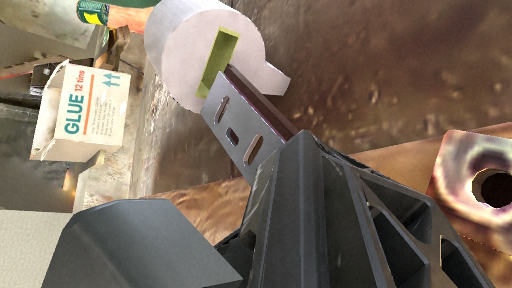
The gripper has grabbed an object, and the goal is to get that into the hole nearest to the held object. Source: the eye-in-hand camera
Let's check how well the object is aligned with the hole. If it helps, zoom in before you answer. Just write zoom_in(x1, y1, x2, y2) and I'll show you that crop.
zoom_in(130, 10, 300, 180)
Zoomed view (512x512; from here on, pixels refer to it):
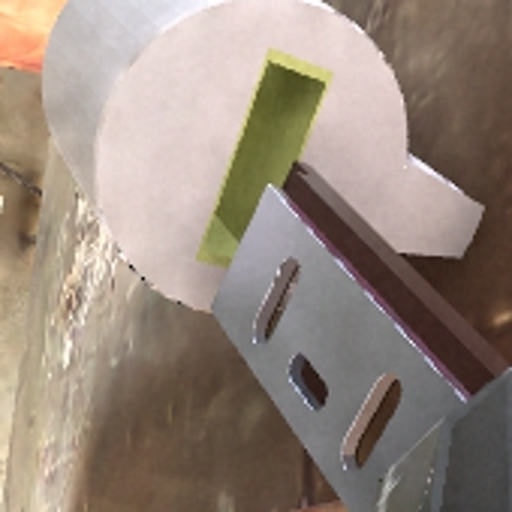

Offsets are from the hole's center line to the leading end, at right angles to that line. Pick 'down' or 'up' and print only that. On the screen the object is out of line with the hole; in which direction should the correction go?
up

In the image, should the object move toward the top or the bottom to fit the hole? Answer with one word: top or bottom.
top

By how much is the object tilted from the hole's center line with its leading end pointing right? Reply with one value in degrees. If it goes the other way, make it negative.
-3.0

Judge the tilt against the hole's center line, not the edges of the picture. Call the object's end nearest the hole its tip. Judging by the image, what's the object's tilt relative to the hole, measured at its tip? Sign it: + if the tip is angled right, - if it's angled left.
-3.0°

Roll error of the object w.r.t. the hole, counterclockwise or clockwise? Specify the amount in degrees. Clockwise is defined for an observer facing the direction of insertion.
clockwise, 2.4 deg

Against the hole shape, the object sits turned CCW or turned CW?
CW

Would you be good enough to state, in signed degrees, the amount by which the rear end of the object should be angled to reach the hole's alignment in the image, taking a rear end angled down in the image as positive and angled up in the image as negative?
-6.2°
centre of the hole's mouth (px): (261, 167)
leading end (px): (258, 238)
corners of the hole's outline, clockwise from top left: (268, 60), (326, 82), (256, 264), (199, 250)
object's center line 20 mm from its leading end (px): (323, 318)
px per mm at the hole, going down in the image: 7.0
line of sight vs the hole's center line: 27.2 deg
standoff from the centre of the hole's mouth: 10.4 mm
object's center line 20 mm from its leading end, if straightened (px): (315, 304)
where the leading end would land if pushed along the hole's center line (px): (233, 209)
